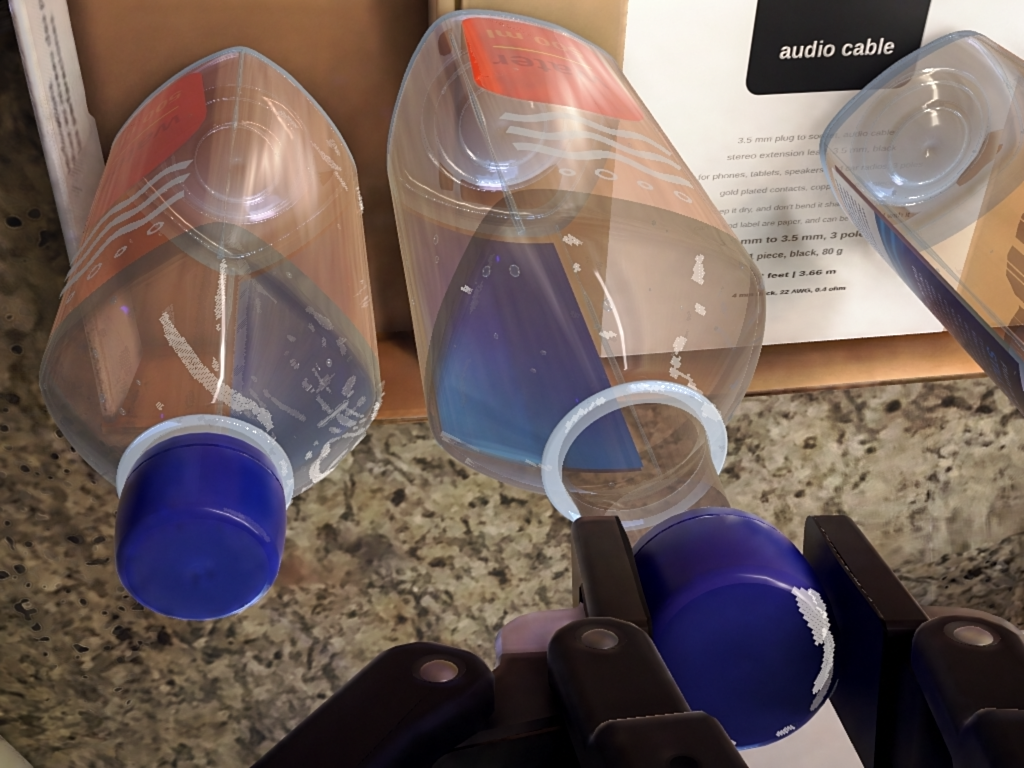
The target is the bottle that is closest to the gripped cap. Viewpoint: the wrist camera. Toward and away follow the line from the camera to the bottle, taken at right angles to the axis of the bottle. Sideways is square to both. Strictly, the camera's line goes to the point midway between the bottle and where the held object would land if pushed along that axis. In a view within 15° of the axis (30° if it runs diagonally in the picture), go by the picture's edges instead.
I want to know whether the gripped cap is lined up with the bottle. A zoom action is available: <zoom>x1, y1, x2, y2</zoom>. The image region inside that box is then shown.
<zoom>510, 418, 860, 768</zoom>
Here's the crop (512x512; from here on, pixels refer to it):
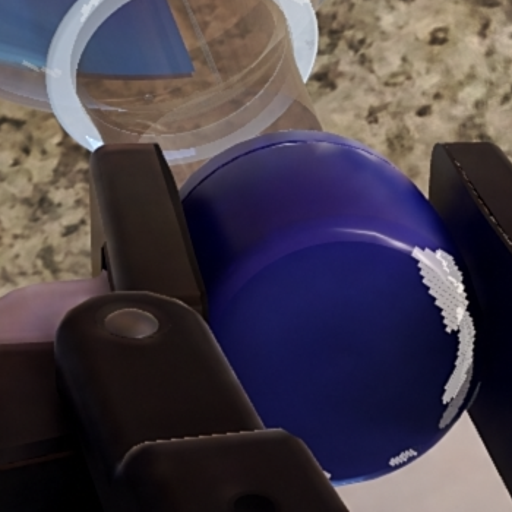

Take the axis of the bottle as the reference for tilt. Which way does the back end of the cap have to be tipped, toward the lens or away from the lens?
Away from the lens

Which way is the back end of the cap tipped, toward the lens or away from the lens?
Toward the lens

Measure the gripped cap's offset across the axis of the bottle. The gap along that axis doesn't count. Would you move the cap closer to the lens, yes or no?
Yes

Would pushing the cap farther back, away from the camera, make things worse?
Yes
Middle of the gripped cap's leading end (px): (290, 256)
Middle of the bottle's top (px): (224, 168)
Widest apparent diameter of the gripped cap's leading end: 281 px
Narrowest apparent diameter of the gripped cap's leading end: 252 px
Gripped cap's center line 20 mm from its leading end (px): (334, 353)
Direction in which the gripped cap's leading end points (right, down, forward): [-0.03, -0.26, 0.96]

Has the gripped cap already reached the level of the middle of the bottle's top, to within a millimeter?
No
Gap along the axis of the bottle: 12 mm
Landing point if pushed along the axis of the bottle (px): (257, 178)
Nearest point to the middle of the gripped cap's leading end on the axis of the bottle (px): (256, 247)
